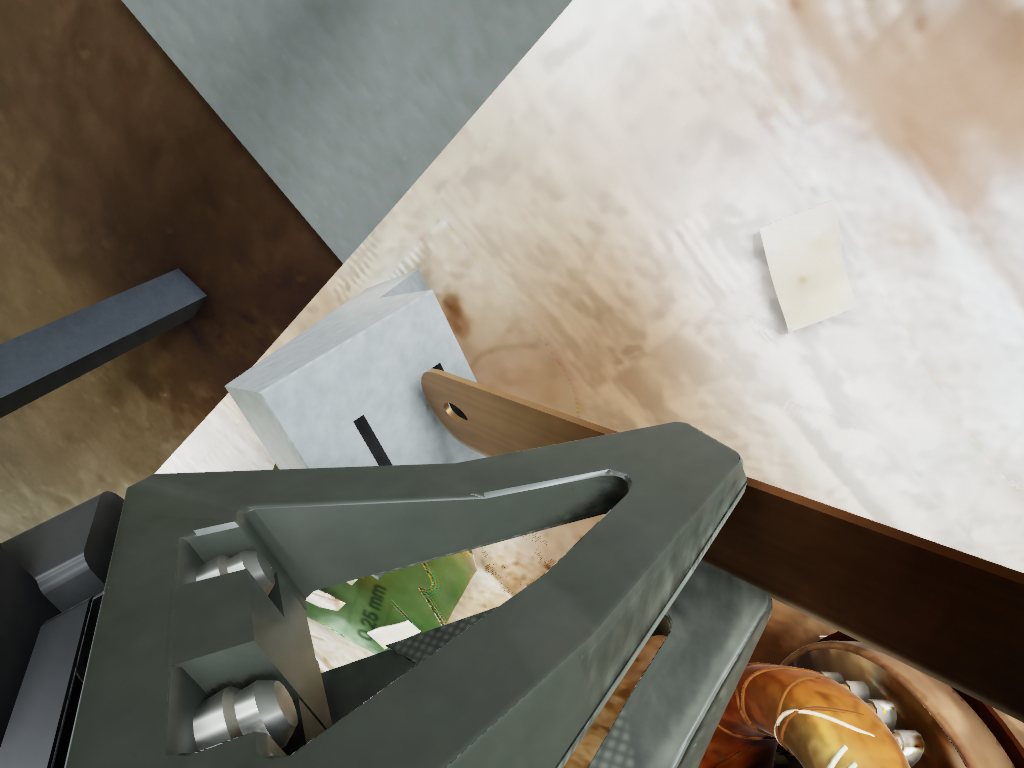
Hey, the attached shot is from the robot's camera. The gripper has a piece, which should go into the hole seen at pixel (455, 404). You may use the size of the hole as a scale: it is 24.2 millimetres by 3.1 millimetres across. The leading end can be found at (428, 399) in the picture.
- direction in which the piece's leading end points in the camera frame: [-0.63, -0.21, 0.75]
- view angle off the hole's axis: 32.9 degrees
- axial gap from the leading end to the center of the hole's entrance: 2.4 mm
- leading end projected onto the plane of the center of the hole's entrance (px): (424, 398)
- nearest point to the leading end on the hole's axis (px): (460, 405)
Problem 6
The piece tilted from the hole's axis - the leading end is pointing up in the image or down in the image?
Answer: up
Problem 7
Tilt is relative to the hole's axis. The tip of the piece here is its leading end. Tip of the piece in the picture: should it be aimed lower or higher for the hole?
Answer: lower
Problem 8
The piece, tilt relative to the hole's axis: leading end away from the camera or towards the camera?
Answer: towards
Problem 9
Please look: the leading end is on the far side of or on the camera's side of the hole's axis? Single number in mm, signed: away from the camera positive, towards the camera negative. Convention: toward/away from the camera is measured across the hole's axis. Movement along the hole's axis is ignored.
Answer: -9.7
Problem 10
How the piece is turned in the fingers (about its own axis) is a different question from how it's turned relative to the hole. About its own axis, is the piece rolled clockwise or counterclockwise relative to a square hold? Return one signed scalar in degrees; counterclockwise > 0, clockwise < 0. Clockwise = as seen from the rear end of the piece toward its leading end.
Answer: +0.4
